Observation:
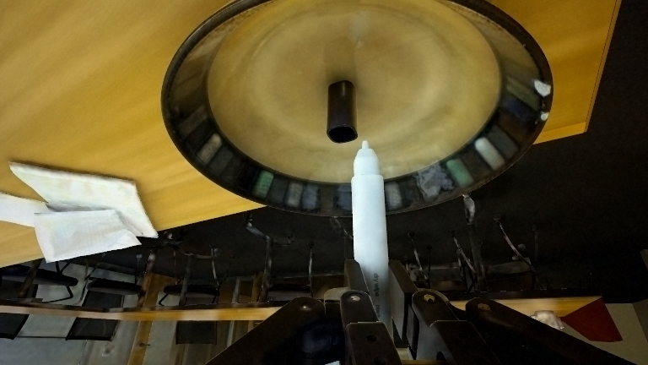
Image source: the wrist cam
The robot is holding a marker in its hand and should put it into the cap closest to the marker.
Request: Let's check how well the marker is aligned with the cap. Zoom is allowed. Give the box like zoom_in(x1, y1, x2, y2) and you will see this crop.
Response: zoom_in(290, 100, 420, 230)
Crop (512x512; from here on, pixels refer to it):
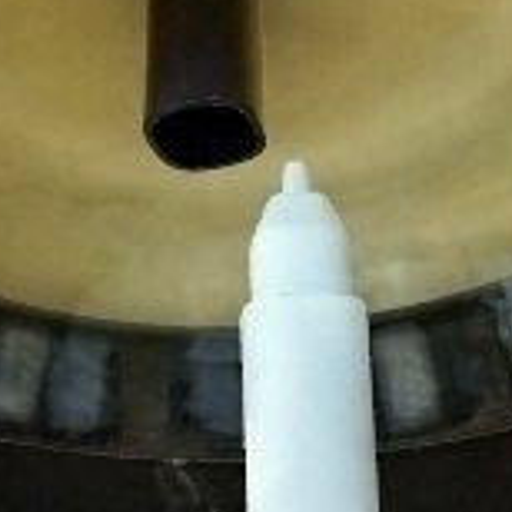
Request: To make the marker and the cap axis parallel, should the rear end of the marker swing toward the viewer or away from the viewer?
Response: Toward
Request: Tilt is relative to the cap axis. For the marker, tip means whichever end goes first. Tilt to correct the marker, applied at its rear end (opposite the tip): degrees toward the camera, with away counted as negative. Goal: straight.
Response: 7°
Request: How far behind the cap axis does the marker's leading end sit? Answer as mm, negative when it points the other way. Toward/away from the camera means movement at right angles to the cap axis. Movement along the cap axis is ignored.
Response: 4
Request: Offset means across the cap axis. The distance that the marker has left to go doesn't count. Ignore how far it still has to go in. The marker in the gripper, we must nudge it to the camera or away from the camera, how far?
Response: To the camera, 4 mm.
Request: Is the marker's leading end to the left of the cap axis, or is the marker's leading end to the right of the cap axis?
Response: Right
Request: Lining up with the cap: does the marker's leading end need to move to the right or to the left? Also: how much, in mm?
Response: Left, 14 mm
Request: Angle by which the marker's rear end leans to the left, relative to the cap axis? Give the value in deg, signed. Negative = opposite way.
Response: 0
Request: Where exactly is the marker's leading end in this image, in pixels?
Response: (294, 162)
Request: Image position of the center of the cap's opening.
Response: (204, 136)
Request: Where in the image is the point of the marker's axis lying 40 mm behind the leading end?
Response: (307, 412)
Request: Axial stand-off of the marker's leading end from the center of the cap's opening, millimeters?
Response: 2 mm
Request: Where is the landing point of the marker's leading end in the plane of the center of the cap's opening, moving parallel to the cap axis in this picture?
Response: (294, 149)
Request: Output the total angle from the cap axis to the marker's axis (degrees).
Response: 7 deg
